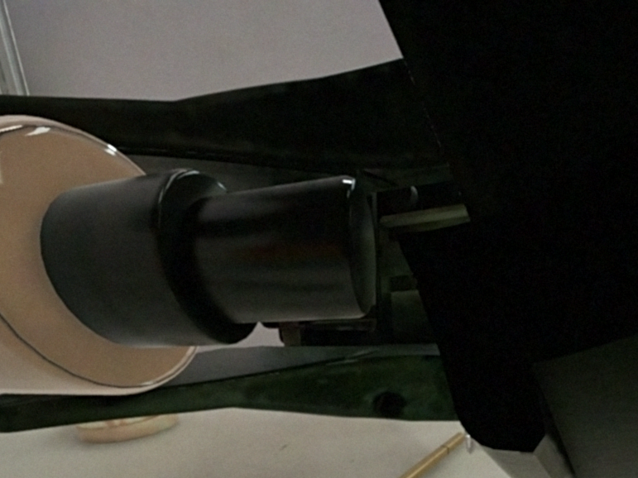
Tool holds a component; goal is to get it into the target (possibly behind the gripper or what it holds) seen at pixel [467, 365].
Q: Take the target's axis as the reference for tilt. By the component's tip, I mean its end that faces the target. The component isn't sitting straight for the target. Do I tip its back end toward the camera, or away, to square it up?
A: Away

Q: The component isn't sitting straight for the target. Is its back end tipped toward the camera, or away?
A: Toward

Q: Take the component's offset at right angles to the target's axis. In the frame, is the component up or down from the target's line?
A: It's up from the line in the frame.

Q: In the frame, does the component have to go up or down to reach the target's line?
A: It has to go down in the frame.

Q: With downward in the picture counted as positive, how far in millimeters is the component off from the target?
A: -14.9 mm
